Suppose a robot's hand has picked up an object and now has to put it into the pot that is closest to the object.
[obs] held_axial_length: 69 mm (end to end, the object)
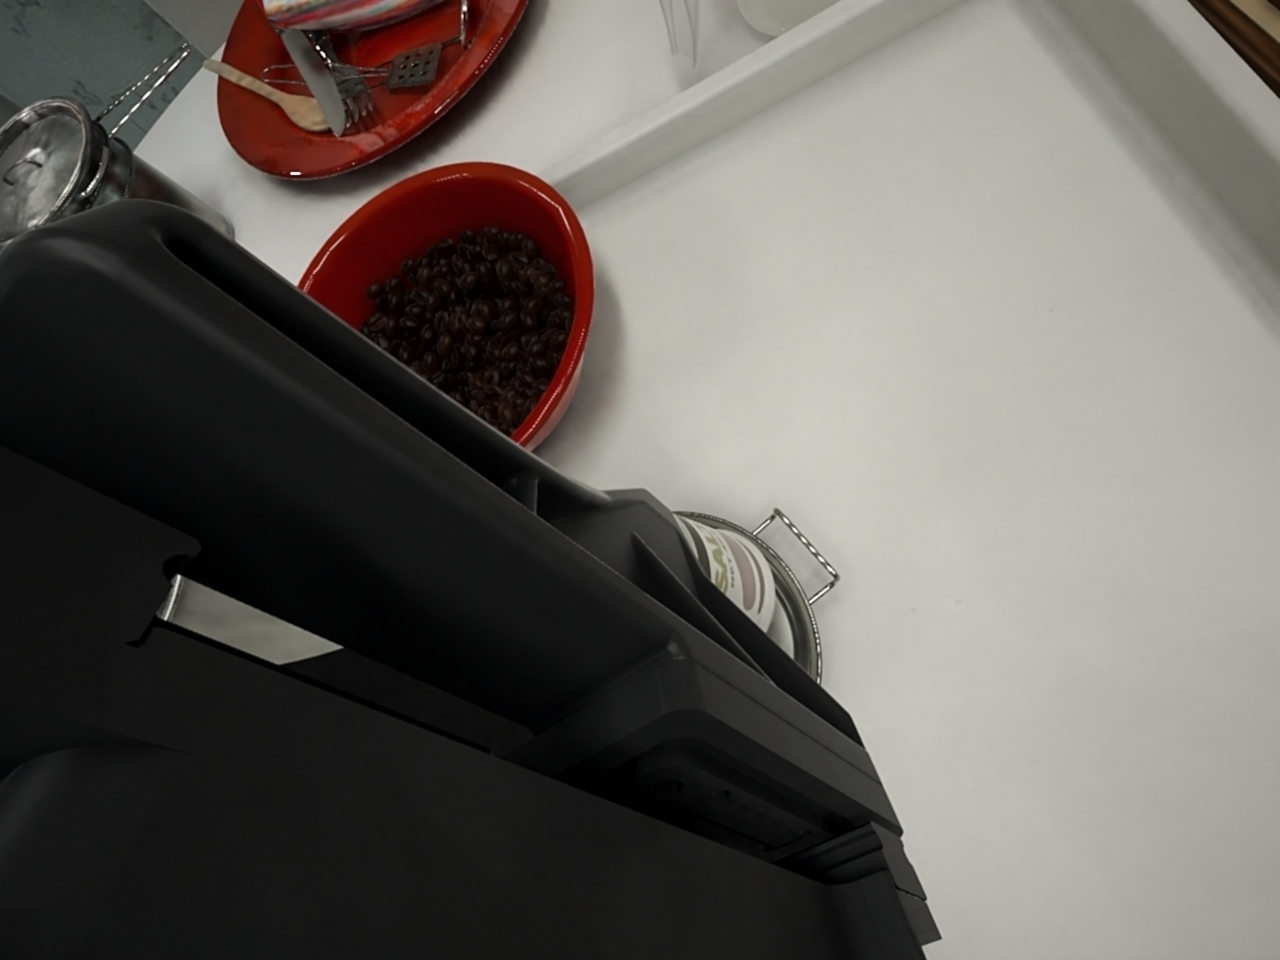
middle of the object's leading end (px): (711, 596)
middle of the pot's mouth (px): (672, 651)
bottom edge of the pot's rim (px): (674, 804)
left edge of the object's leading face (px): (653, 599)
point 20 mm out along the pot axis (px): (656, 654)
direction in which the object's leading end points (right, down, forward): [0.55, 0.29, 0.79]
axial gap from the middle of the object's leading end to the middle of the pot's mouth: 7.5 mm
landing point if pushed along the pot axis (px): (715, 597)
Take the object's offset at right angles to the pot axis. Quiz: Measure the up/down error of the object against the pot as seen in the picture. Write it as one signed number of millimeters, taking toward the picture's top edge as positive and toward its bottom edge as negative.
+18.3 mm
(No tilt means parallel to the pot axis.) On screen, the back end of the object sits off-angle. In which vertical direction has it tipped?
Up
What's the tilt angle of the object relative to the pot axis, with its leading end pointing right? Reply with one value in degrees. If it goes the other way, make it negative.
15
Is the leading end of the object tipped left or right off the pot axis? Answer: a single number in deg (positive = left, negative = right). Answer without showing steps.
-15
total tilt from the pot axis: 16°
